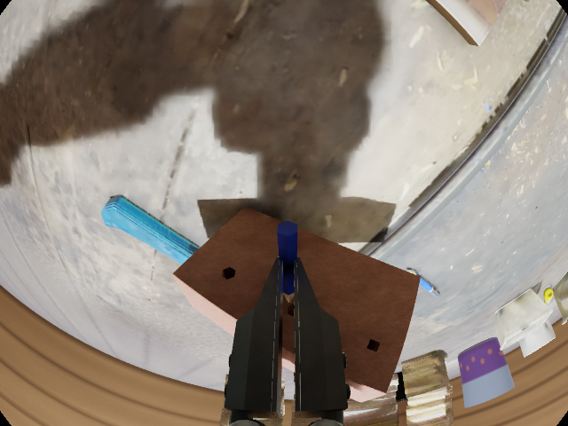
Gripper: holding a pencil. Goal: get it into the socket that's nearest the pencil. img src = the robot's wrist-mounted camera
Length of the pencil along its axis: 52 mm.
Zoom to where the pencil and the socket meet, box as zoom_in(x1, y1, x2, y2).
zoom_in(240, 260, 340, 360)
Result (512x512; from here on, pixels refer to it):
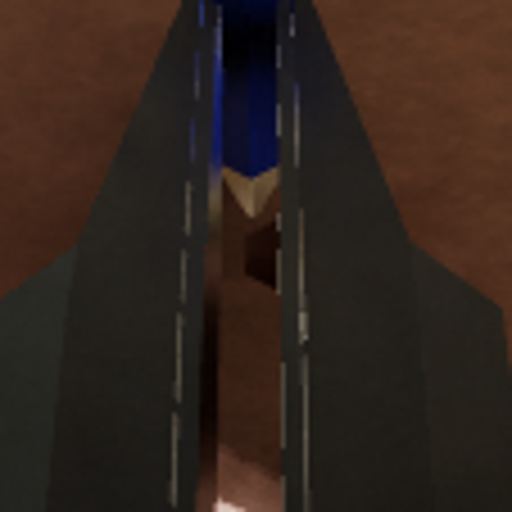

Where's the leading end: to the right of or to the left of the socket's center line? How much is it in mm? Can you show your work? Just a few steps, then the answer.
Leading end at (253, 212), socket at (283, 254)
Gap along the axis ≈ 5.8 mm
Pushed straight in, it lands at (252, 238)
Its miss has a component of 32.1 px left
Scale that way ≈ 9.69 px/mm
Offset = 32.1 / 9.69 = 3.3 mm
So: 3.3 mm left

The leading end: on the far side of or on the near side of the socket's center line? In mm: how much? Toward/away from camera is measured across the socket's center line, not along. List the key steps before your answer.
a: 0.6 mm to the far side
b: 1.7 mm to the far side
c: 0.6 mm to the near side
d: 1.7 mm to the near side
Leading end at (253, 212), socket at (283, 254)
Gap along the axis ≈ 5.8 mm
Pushed straight in, it lands at (252, 238)
Its miss has a component of 14.3 px to the far side
Scale that way ≈ 8.46 px/mm
Offset = 14.3 / 8.46 = 1.7 mm
So: b

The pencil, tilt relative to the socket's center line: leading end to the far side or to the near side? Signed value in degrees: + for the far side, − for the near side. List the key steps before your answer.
If it were straight, the pencil would be seen about 28° from end-on
It's seen about 29° from end-on
Its tail end leans 29 - 28 = 1° to the far side, so its leading end points to the near side
So: -1
